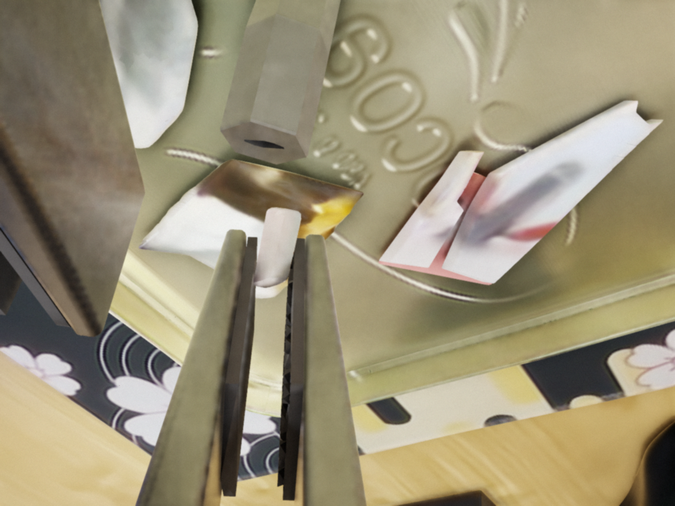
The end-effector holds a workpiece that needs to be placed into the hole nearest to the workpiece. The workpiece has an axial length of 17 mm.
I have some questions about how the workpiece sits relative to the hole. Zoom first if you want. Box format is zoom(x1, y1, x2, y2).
zoom(220, 110, 430, 320)
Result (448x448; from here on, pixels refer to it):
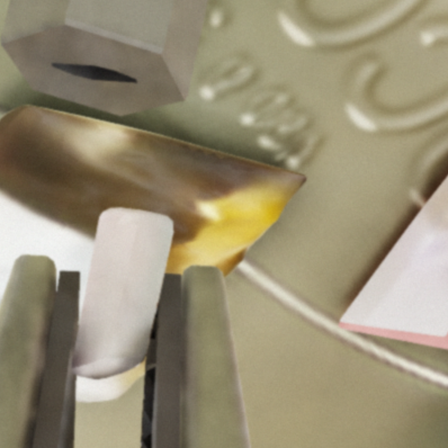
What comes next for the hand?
Tilt the workpiece's tail end 3° toward the viewer, pivoting on its leading end. Shift the workpiece 7 mm to the left and 3 mm toward the viewer. Then push it straight in.
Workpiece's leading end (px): (139, 209)
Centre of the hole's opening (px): (94, 72)
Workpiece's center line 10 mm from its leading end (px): (118, 309)
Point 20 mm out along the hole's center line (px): (48, 267)
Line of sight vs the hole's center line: 65°
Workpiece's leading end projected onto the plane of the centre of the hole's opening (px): (162, 102)
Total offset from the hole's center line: 8 mm
